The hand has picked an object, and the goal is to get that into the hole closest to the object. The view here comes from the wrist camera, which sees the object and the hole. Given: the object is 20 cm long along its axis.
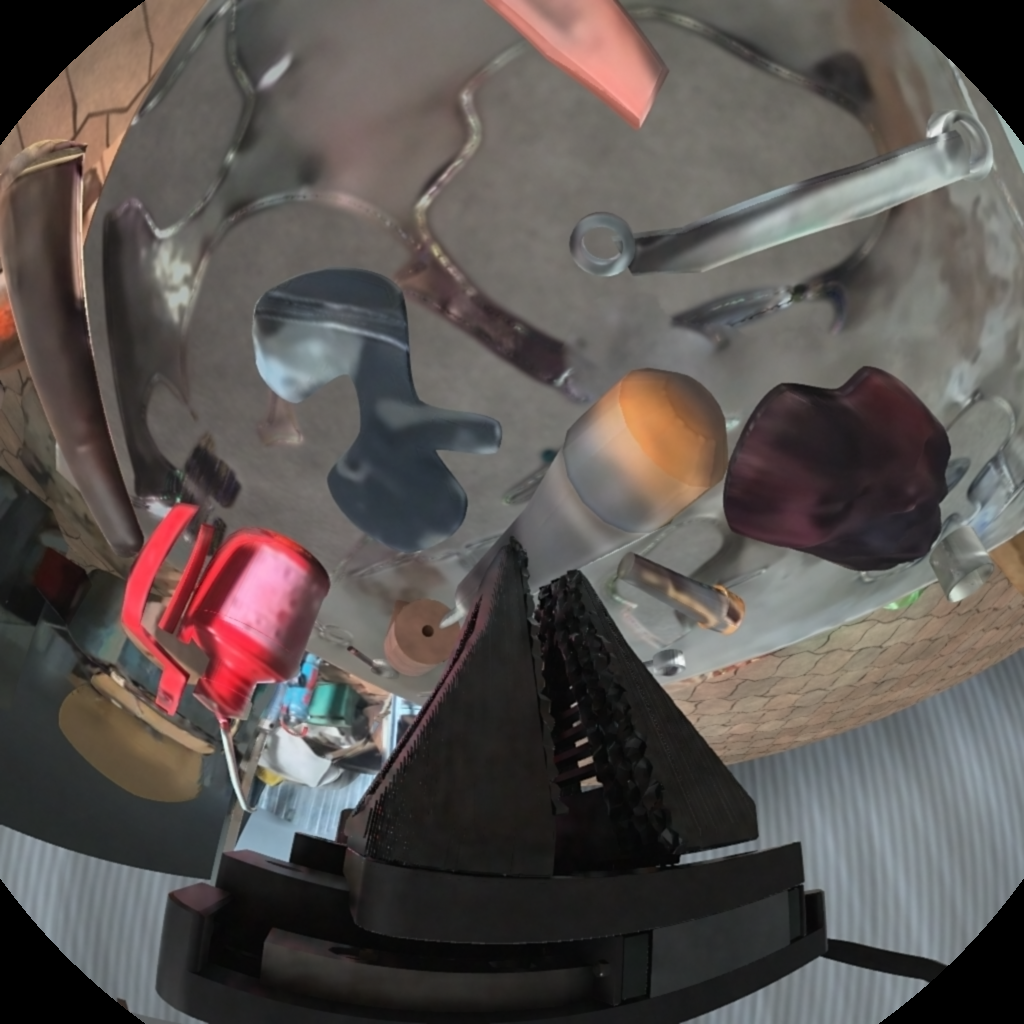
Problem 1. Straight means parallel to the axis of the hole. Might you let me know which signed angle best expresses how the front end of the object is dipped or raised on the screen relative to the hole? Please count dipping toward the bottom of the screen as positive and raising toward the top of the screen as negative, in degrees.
-4.0°

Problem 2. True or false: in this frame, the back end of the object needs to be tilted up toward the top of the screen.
True

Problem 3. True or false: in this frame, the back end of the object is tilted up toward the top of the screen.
False

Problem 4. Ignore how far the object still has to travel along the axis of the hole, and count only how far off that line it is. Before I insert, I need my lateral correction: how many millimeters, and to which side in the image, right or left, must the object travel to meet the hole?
3.8 mm, left

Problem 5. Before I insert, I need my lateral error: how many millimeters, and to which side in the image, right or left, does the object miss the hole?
3.8 mm, right

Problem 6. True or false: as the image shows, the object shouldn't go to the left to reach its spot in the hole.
False
